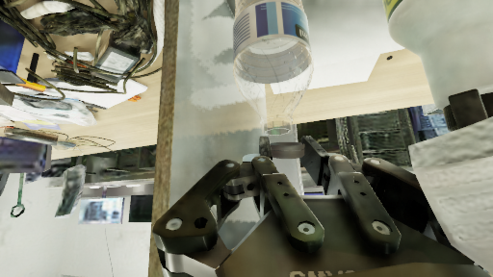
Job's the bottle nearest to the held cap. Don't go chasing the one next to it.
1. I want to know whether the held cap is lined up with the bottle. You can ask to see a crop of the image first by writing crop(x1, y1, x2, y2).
crop(230, 90, 330, 190)
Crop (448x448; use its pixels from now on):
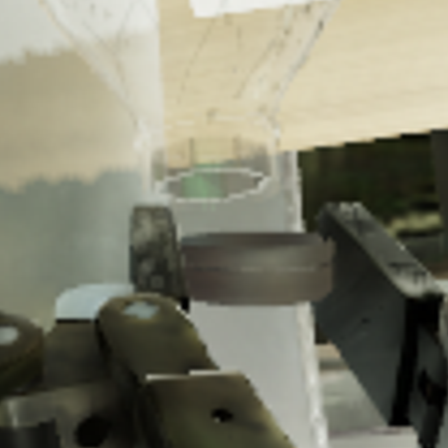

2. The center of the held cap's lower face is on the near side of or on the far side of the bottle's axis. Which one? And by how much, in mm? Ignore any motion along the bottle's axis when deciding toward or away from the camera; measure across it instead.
Hard to tell from this view: somewhere between 12.0 mm to the near side and 0.0 mm. I'd look again from closer, or from another side.

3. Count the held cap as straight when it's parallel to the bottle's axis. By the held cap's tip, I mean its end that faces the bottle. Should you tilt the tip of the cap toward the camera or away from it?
away

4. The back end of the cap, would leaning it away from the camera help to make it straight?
No

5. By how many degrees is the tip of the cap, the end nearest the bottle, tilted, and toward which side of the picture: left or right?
4° to the right

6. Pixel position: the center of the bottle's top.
[210, 186]

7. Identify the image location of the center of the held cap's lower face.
[252, 238]

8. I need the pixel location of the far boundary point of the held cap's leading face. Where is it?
[251, 230]

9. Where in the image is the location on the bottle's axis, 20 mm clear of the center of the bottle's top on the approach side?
[219, 299]

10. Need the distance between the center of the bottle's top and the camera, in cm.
17.0 cm

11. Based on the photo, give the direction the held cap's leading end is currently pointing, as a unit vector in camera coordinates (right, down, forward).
[-0.03, -1.00, -0.08]

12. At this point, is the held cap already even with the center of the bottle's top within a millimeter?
No

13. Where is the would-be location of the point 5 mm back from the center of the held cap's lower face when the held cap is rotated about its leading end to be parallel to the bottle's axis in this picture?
[254, 268]

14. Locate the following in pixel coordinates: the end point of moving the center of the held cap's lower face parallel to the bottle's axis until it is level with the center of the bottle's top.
[247, 179]
